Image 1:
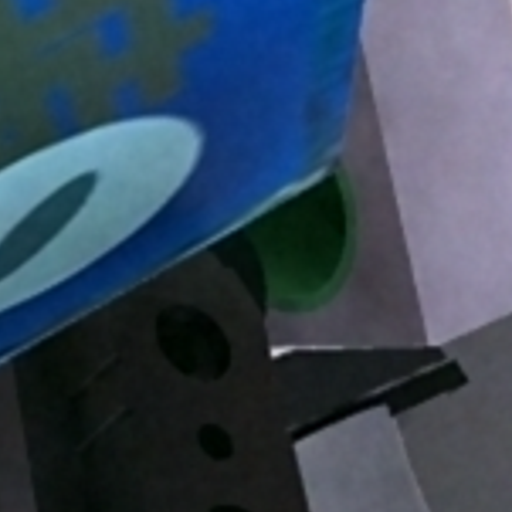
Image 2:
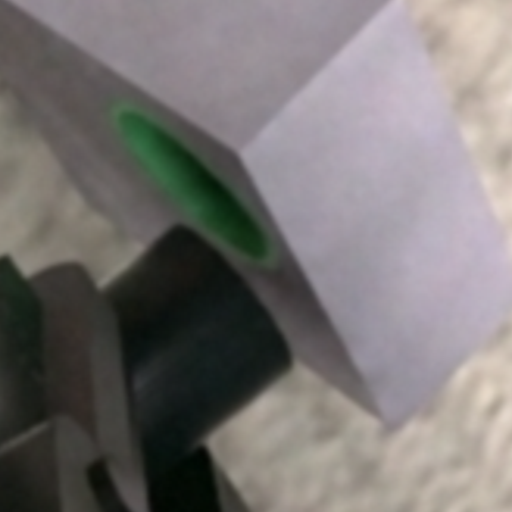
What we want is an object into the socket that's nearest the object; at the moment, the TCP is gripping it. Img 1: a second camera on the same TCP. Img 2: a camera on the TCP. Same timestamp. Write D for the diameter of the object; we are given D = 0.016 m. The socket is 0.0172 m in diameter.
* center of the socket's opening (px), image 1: (272, 204)
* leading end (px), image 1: (204, 284)
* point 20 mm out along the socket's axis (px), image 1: (97, 266)
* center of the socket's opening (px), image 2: (192, 185)
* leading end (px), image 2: (235, 295)
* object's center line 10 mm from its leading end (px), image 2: (144, 368)
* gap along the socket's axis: 4 mm
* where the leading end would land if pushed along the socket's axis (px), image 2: (265, 264)
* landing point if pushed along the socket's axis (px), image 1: (234, 273)

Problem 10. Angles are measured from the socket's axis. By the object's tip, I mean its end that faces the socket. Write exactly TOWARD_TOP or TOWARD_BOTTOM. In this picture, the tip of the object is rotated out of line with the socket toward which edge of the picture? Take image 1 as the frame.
TOWARD_BOTTOM

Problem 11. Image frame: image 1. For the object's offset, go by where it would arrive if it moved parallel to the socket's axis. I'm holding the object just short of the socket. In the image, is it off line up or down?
down

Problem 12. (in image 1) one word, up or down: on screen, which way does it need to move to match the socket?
up

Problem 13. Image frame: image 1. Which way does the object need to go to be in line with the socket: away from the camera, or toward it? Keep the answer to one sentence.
It needs to go toward the camera.

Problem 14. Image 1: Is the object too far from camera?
Yes

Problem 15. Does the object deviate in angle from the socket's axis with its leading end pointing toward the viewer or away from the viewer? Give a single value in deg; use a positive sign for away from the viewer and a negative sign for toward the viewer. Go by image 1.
4.5

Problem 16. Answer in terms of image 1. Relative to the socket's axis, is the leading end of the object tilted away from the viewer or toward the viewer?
away

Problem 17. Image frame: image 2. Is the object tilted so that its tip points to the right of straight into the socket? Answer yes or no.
yes

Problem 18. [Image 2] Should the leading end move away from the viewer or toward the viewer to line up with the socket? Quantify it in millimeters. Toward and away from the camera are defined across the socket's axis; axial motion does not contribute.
toward, 2 mm

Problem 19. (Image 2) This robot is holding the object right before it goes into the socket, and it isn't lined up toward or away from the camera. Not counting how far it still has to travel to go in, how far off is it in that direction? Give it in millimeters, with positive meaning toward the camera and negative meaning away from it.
-2 mm
